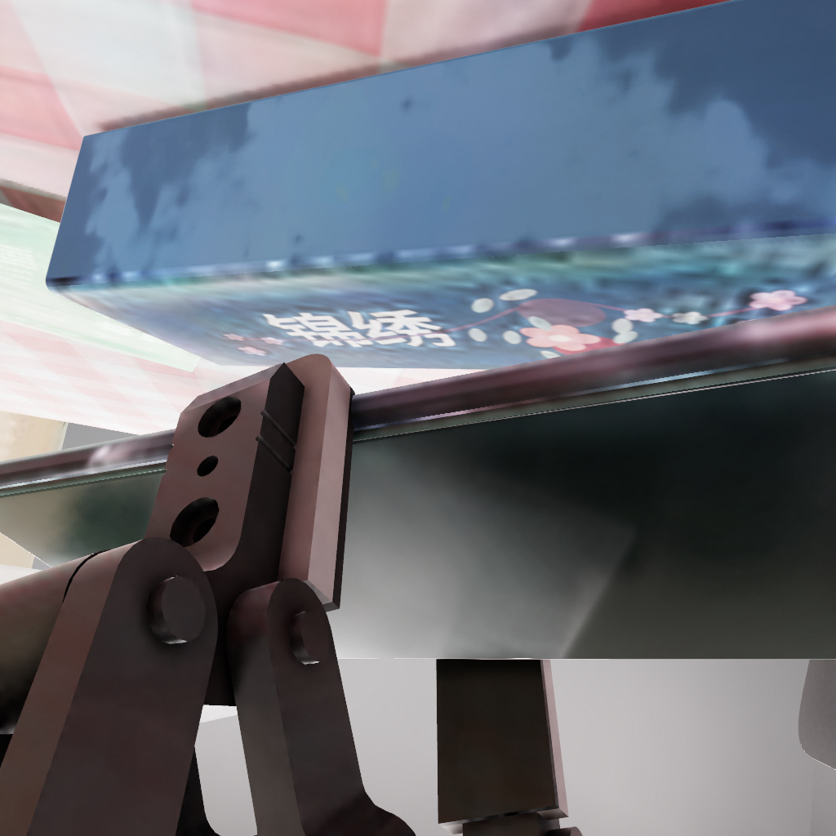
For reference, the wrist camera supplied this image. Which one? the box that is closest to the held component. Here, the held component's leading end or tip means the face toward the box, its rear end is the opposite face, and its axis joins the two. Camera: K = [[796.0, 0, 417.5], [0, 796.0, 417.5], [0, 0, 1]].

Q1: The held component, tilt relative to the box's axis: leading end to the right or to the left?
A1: right

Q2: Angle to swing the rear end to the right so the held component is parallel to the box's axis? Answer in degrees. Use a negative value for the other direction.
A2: +4

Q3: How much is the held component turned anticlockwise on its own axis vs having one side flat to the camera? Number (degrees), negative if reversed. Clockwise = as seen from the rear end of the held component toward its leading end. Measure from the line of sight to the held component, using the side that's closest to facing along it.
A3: +34

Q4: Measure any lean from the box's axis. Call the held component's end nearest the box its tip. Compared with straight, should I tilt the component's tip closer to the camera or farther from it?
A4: Closer to the camera.

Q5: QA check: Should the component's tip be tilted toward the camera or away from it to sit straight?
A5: The tip should be tilted 26° toward the camera.
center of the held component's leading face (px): [411, 530]
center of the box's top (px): [445, 329]
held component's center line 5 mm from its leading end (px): [405, 555]
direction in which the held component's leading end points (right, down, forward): [0.20, -0.77, 0.60]
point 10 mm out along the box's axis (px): [437, 381]
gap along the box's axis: 37 mm
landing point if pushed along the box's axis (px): [443, 329]
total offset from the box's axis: 0 mm
